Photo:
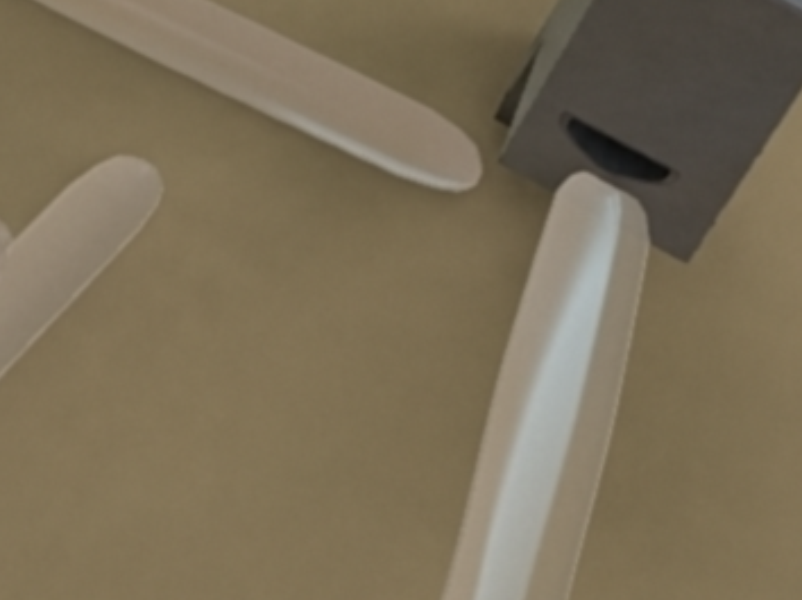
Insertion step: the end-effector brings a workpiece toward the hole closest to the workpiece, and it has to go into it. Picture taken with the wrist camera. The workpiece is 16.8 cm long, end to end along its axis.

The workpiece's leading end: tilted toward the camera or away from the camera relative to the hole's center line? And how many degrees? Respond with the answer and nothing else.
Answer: away, 2.3°
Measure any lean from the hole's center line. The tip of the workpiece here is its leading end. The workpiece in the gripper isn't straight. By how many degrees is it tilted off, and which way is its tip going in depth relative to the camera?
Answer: 2.3°, tip away from the camera
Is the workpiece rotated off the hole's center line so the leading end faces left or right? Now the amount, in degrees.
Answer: left, 0.8°
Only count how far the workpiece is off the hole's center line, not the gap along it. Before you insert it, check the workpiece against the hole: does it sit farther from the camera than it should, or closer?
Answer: Farther
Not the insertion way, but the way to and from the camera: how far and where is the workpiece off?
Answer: 3.5 mm too far from the camera
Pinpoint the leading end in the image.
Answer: (607, 185)
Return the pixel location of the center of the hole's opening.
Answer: (613, 156)
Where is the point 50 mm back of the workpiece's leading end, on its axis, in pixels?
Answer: (552, 416)
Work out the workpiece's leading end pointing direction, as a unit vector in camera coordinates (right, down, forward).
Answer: [0.17, -0.39, 0.91]
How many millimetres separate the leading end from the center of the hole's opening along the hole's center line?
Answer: 0.6 mm
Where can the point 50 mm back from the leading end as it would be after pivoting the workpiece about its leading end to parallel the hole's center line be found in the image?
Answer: (539, 431)
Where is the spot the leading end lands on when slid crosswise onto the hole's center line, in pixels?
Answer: (613, 158)
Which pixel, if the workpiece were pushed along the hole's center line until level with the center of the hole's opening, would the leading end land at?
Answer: (608, 182)
